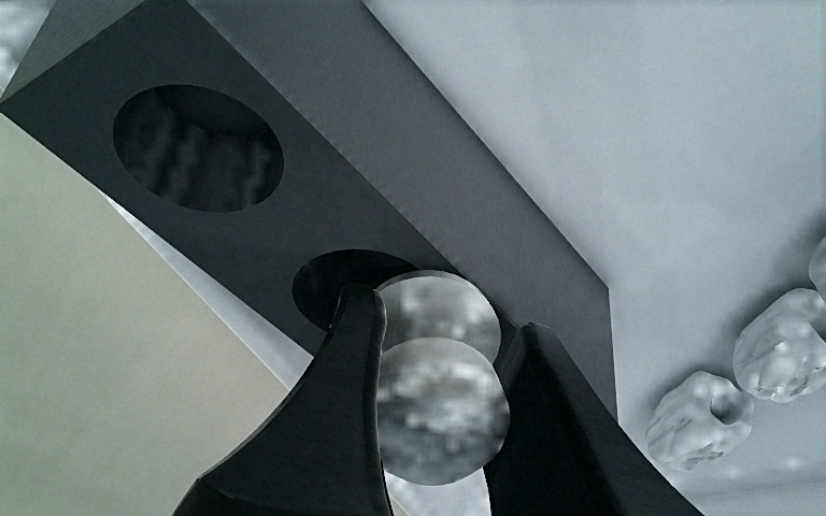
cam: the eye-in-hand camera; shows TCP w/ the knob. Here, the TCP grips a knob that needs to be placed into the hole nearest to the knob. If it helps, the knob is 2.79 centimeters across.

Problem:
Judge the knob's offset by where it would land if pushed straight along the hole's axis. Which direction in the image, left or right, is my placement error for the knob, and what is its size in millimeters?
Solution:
Right, 12.2 mm
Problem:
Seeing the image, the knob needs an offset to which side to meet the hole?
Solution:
The left
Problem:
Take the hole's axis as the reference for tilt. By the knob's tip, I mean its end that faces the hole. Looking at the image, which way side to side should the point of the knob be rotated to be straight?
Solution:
Right
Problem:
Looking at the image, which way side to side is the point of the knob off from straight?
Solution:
Left
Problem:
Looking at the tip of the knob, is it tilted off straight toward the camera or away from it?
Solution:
Away
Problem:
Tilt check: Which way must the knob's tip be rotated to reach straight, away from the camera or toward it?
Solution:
The tip must be rotated 19° toward the camera.
